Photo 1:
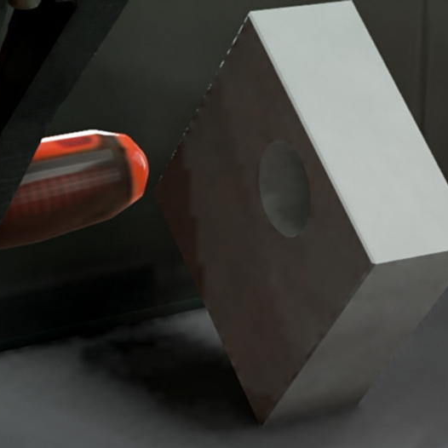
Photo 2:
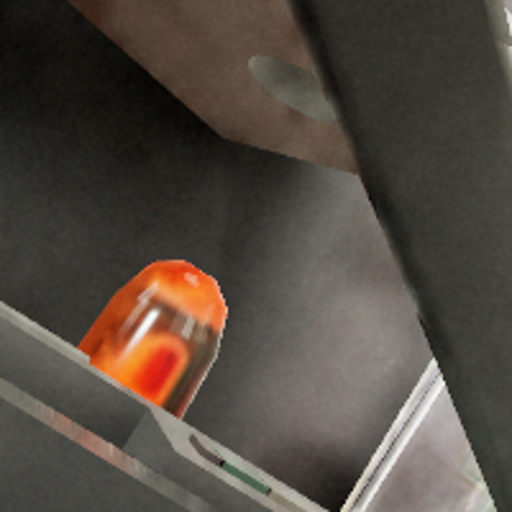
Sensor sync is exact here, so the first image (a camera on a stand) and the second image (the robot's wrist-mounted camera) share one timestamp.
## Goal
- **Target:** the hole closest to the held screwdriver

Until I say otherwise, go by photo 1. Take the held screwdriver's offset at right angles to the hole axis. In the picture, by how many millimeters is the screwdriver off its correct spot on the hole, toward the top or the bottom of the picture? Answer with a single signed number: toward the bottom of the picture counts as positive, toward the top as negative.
-9.4 mm
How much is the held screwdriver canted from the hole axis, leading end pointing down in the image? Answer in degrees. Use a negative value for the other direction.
-5
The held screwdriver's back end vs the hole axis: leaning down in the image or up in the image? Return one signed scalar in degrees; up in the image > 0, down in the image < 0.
-5
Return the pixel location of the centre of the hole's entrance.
[284, 188]
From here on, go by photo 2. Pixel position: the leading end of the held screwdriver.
[199, 270]
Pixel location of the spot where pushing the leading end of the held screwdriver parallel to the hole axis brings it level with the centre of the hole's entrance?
[314, 75]
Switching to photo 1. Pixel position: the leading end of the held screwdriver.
[141, 163]
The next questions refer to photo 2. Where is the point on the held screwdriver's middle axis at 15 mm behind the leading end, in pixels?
[146, 356]
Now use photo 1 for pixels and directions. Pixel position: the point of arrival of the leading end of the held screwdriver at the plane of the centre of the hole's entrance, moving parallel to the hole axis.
[284, 142]
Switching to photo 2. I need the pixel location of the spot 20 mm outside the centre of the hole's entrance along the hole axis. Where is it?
[239, 202]
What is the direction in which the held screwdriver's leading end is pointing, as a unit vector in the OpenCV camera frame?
[0.53, -0.84, -0.09]
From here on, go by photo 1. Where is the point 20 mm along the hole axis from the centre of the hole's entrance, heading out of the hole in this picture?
[200, 202]
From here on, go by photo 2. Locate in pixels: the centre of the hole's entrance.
[303, 93]
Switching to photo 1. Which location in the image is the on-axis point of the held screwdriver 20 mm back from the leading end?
[49, 186]
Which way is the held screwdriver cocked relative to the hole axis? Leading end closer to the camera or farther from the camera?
Closer
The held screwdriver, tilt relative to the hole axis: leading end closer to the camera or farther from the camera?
Closer
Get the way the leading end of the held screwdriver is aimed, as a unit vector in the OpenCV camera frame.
[0.85, -0.25, 0.46]
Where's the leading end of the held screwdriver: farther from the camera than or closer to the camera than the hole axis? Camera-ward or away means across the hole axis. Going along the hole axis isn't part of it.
Closer
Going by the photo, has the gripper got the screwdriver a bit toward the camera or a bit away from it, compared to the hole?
A bit toward the camera, 3.0 mm.
